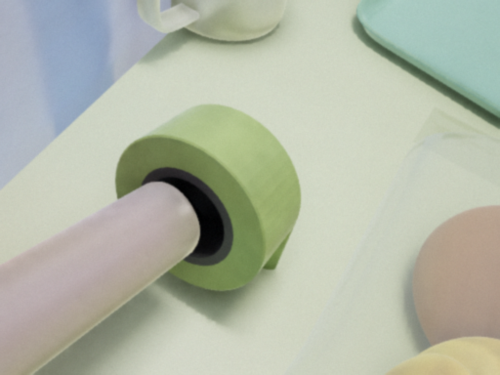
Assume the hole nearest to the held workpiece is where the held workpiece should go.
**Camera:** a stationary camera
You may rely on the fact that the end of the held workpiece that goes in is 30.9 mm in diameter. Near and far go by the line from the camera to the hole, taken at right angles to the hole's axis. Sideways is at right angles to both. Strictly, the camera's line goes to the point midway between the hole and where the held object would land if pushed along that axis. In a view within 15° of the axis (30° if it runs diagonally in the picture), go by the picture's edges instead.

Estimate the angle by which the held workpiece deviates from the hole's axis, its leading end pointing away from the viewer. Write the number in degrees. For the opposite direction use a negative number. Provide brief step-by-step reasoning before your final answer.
Leading end at (172, 216)
50 mm back along its center line: (57, 291)
If it were straight, that would be at (71, 304)
The difference has a component of 2.4 px away from the viewer
At about 1.46 px/mm, that's 2.4 / 1.46 = 1.6 mm
Its rear end leans asin(1.6 / 50) = 2° that way, so its leading end points toward the viewer
Answer: -2
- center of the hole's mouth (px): (184, 218)
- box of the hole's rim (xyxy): [147, 177, 223, 257]
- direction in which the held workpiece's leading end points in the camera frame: [0.57, -0.41, 0.71]
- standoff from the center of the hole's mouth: 2.8 mm
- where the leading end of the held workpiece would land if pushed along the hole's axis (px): (176, 212)
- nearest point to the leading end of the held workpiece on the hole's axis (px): (180, 222)
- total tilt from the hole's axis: 7°
